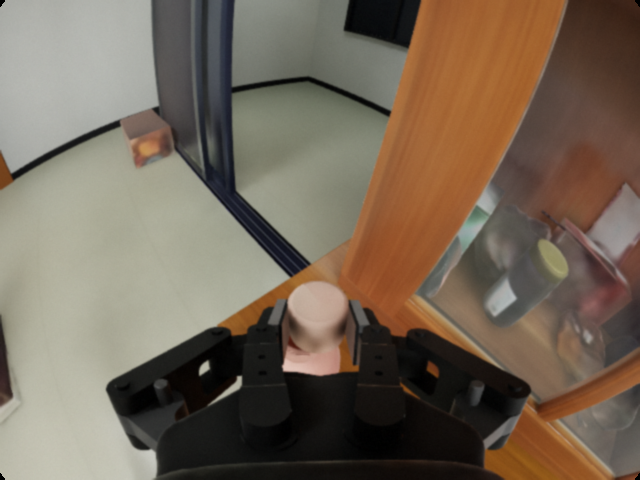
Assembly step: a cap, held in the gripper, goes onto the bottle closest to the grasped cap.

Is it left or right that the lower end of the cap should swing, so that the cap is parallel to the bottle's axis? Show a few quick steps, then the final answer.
Lower end at [317, 329]
20 mm back along its center line: [318, 309]
If it were straight, that would be at [322, 315]
The difference has a component of 5.4 px left
At about 1.82 px/mm, that's 5.4 / 1.82 = 3.0 mm
Its top leans asin(3.0 / 20) = 9° that way, so its lower end points right
Final answer: left
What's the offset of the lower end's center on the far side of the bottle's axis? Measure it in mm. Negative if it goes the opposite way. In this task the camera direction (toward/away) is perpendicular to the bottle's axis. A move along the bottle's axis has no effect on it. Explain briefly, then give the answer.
Lower end at [317, 329], bottle at [301, 331]
Gap along the axis ≈ 10.5 mm
Pushed straight on, it lands at [315, 335]
Its miss has a component of 1.2 px toward the camera
Scale that way ≈ 1.41 px/mm
Offset = 1.2 / 1.41 = 0.9 mm
Final answer: -0.9
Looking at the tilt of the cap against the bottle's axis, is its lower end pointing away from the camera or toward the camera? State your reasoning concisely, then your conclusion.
If it were straight, the cap would be seen about 25° from end-on
It's seen about 33° from end-on
Its top leans 33 - 25 = 8° away from the camera, so its lower end points toward the camera
Final answer: toward
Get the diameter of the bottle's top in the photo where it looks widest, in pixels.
46 px
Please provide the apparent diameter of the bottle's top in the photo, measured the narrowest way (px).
41 px
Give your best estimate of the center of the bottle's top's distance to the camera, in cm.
17.8 cm
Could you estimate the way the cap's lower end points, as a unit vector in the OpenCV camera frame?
[-0.03, 0.79, 0.61]
